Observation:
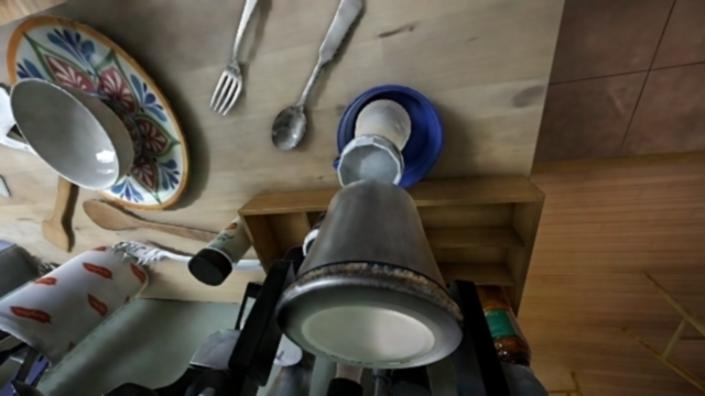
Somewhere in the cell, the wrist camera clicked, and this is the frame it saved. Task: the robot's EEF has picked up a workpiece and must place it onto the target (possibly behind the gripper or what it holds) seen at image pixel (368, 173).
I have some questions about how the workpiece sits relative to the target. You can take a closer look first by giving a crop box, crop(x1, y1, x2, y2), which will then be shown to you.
crop(230, 40, 530, 340)
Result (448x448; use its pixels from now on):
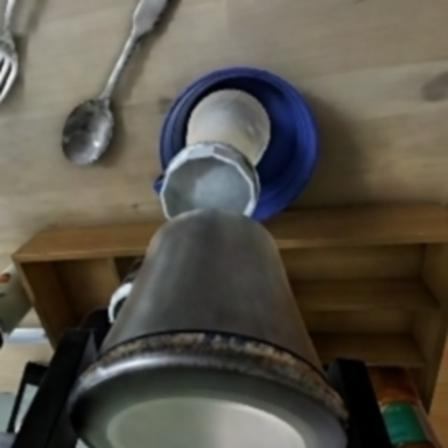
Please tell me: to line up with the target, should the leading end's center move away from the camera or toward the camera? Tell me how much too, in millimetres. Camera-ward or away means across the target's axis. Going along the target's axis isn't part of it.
Toward, 6.3 mm
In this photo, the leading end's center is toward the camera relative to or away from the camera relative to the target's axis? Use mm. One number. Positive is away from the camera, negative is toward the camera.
6.3
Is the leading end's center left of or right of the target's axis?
Right
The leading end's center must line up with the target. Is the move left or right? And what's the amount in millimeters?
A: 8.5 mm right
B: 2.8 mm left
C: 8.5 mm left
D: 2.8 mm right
C
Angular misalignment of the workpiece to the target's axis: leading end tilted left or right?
Left
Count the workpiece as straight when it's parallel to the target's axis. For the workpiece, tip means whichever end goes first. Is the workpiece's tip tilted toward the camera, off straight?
Yes.
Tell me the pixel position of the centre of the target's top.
[206, 200]
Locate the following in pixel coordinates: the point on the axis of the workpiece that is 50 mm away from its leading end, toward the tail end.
[206, 391]
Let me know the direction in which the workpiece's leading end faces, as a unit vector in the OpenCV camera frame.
[0.10, -0.61, 0.79]
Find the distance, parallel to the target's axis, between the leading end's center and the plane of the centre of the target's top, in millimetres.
39.7 mm
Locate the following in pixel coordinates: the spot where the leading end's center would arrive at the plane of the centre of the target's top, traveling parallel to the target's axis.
[221, 216]
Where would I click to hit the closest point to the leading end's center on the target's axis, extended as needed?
[193, 242]
